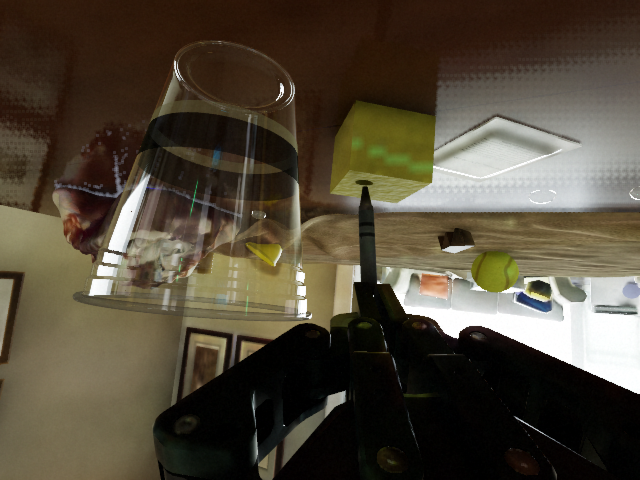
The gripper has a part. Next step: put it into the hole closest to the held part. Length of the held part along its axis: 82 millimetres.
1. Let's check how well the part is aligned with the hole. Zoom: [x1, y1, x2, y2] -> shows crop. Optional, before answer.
[310, 160, 410, 260]
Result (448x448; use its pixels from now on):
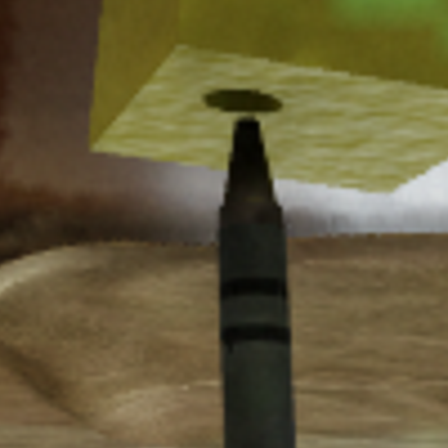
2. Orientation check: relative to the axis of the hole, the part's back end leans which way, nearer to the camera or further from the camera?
nearer
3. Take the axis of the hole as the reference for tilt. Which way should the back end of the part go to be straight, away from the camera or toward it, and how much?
Away from the camera, 8 degrees.
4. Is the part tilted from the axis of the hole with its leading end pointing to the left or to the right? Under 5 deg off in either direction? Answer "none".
left
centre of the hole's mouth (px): [242, 102]
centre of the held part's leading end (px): [246, 117]
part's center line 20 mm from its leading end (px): [252, 273]
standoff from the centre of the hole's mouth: 2.4 mm
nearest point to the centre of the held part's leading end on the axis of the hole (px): [241, 121]
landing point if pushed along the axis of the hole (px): [248, 98]
